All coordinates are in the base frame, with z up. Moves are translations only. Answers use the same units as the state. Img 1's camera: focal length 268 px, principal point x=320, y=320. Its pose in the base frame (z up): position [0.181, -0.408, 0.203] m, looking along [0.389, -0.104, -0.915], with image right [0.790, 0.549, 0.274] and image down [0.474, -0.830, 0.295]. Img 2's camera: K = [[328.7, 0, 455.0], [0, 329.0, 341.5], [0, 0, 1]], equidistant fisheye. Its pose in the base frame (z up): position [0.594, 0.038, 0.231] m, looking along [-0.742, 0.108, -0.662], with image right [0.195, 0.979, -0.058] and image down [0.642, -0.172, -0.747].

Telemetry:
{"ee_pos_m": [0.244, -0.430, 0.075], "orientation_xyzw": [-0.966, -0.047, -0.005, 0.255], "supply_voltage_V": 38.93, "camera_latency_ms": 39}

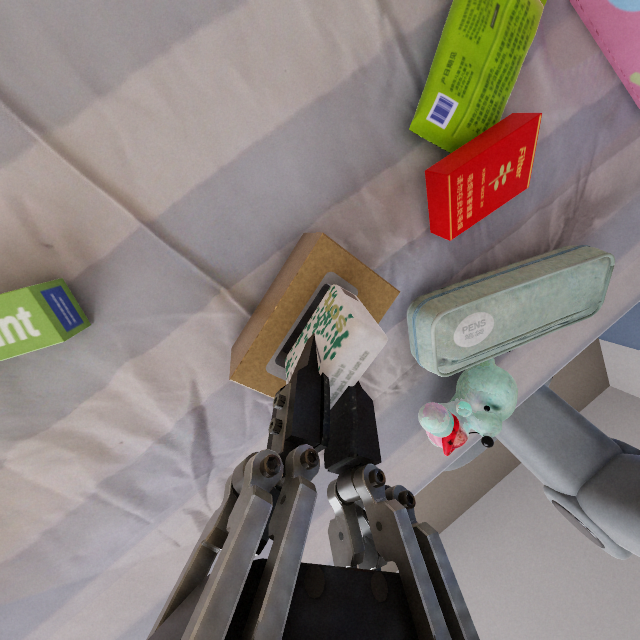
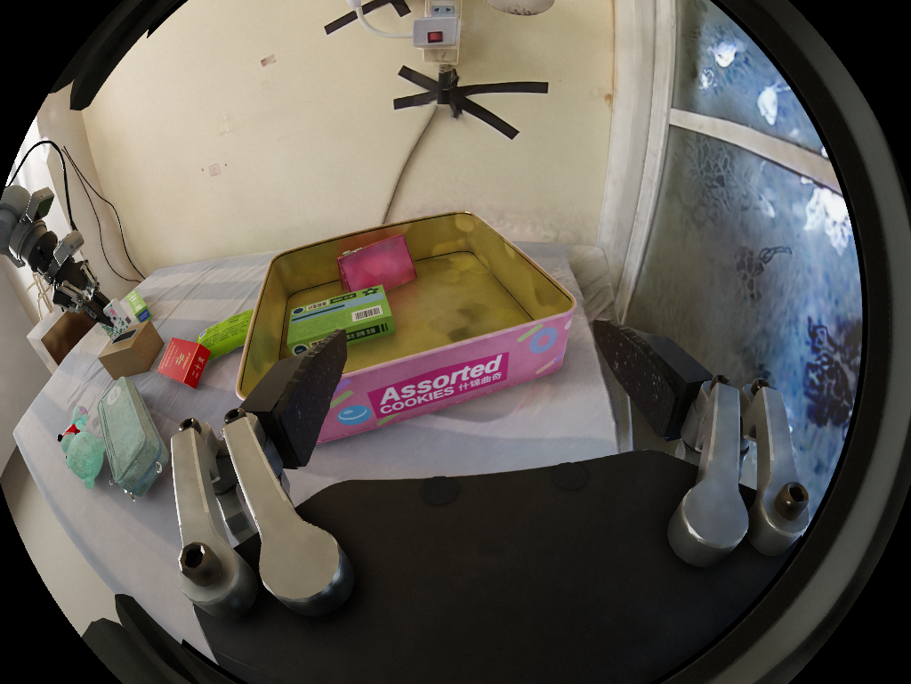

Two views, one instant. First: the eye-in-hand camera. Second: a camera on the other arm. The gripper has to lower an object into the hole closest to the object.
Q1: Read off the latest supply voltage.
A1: 38.93 V

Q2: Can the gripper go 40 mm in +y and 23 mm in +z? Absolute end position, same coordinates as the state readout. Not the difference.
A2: [0.244, -0.390, 0.098]
